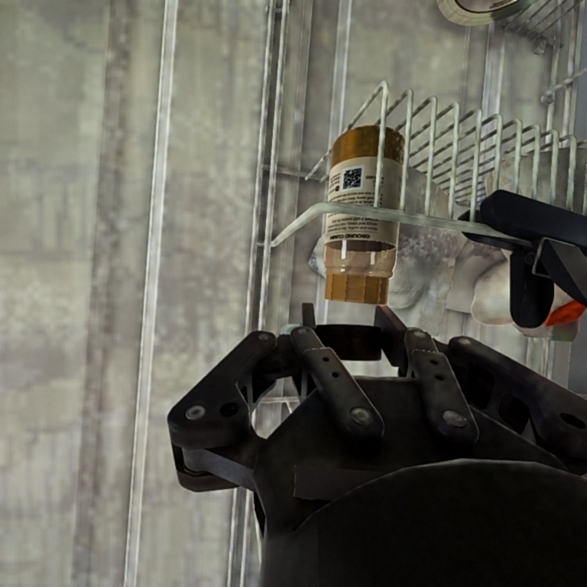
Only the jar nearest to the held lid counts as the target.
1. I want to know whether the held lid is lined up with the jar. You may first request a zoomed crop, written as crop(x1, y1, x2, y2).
crop(260, 250, 400, 390)
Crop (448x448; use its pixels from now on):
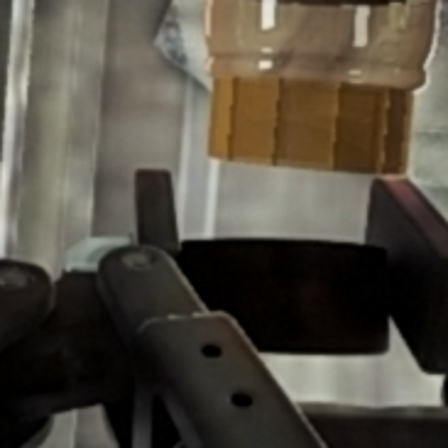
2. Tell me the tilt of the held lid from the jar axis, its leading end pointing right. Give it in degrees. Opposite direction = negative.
-5
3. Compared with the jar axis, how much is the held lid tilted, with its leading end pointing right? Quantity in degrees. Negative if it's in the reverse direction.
-5
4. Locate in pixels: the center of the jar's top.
[305, 165]
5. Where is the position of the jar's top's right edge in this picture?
[407, 174]
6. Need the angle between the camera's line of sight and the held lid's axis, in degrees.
85
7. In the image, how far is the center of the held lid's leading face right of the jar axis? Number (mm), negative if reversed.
-5.3
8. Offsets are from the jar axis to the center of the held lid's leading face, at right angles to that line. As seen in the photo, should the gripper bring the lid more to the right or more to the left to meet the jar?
It should bring it more to the right.
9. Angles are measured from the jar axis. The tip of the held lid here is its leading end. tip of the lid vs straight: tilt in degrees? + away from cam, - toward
+13°
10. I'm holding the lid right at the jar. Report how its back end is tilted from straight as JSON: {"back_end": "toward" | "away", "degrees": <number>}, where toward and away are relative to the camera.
{"back_end": "toward", "degrees": 13}
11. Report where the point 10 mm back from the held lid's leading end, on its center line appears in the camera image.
[271, 299]
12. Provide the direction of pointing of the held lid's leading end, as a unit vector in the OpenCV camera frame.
[0.04, -0.98, 0.21]
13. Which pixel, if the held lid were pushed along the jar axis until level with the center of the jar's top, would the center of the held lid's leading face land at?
[278, 163]
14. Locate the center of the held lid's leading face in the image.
[270, 249]
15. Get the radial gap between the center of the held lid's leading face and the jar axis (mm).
5.3
